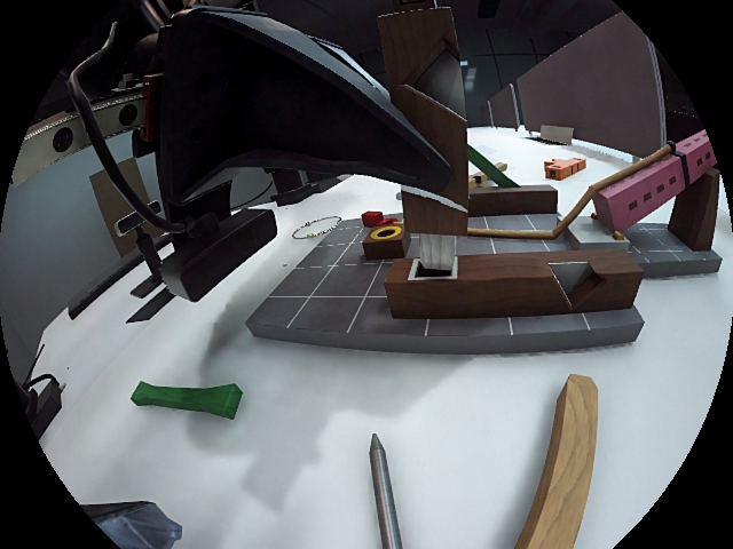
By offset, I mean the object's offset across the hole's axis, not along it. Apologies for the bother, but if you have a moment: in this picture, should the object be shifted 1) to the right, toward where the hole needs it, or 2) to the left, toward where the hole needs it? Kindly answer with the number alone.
2
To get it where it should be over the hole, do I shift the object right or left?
left
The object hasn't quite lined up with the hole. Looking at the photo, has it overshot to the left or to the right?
It has overshot to the right.
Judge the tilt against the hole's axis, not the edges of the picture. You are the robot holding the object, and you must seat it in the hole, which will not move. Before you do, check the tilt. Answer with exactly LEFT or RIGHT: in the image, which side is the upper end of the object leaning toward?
RIGHT
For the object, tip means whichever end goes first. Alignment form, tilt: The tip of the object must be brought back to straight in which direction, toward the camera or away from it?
The tip must be brought back 2° toward the camera.
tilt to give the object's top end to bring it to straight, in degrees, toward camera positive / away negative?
-2°
